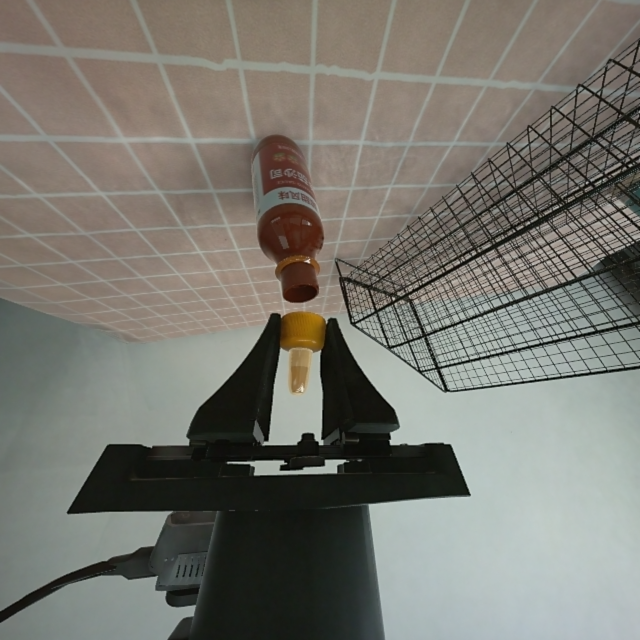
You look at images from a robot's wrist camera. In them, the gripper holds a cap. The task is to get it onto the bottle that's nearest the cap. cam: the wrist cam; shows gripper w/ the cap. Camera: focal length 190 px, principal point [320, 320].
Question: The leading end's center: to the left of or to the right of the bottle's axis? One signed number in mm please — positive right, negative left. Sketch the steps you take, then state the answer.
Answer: Leading end at [303, 321], bottle at [301, 294]
Gap along the axis ≈ 12.7 mm
Pushed straight on, it lands at [300, 305]
Its miss has a component of 2.1 px left
Scale that way ≈ 1.43 px/mm
Offset = 2.1 / 1.43 = 1.5 mm
Final answer: -1.5
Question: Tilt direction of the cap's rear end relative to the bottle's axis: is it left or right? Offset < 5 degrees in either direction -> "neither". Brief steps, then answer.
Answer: Leading end at [303, 321]
30 mm back along its center line: [300, 363]
If it were straight, that would be at [310, 362]
The difference has a component of 9.5 px left
At about 1.54 px/mm, that's 9.5 / 1.54 = 6.2 mm
Its rear end leans asin(6.2 / 30) = 12° that way, so its leading end points right
Final answer: left
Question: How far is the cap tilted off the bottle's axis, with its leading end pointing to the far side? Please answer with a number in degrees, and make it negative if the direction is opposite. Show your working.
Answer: If it were straight, the cap would be seen about 67° from end-on
It's seen about 66° from end-on
Its rear end leans 67 - 66 = 1° to the near side, so its leading end points to the far side
Final answer: 1
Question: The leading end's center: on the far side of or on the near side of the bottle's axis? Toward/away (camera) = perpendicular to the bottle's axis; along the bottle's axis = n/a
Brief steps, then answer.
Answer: Leading end at [303, 321], bottle at [301, 294]
Gap along the axis ≈ 12.7 mm
Pushed straight on, it lands at [300, 305]
Its miss has a component of 11.2 px to the far side
Scale that way ≈ 0.7 px/mm
Offset = 11.2 / 0.7 = 16.0 mm
Final answer: far side
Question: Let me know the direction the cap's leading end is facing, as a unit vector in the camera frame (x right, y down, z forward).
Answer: [0.02, -0.91, 0.41]
